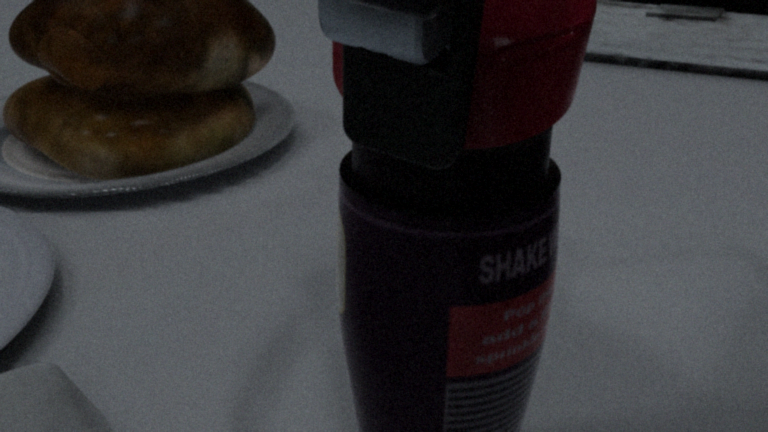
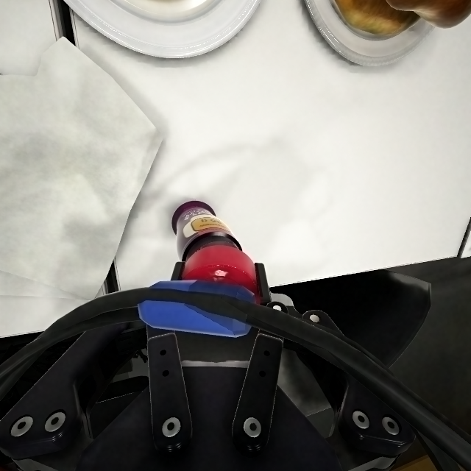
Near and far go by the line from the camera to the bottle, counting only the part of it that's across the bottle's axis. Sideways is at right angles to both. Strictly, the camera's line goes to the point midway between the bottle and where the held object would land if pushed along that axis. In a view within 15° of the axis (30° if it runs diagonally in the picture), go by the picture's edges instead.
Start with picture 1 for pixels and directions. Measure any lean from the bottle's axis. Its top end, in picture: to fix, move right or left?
left

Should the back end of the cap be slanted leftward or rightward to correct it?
It should be slanted leftward.

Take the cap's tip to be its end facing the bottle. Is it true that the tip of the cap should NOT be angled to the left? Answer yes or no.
yes

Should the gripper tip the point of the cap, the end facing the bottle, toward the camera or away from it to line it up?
Toward the camera

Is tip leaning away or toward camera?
away
